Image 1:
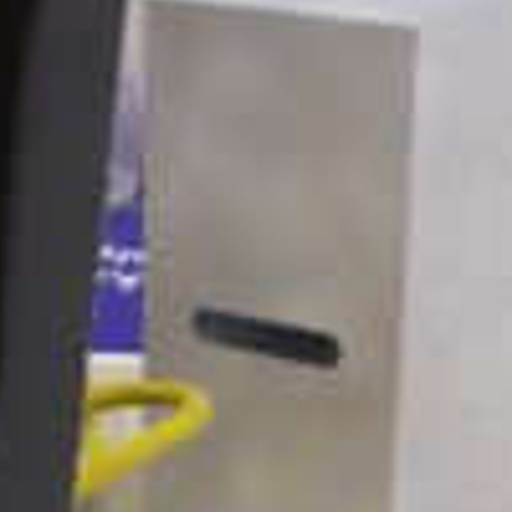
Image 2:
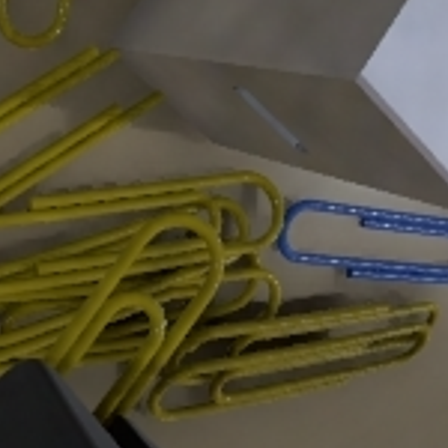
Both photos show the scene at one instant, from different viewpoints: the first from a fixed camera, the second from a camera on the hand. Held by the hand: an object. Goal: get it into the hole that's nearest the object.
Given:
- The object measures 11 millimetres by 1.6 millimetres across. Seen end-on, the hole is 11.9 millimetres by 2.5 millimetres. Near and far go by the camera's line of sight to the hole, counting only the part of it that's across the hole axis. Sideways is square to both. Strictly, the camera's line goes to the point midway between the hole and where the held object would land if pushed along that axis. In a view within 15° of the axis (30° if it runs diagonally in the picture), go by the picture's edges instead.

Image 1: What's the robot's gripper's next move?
Roll the object 8° clockwise, as seen from its tail end. Then guide it straight in.
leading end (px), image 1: (170, 391)
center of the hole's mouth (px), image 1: (265, 337)
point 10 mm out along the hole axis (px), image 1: (187, 380)
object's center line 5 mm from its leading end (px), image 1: (127, 414)
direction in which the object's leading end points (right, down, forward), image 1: [0.55, -0.30, 0.78]
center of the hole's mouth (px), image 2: (272, 121)
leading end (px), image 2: (206, 221)
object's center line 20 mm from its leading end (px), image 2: (89, 382)
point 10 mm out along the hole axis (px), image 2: (217, 199)
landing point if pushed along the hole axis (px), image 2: (275, 123)
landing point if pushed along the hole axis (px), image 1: (269, 336)
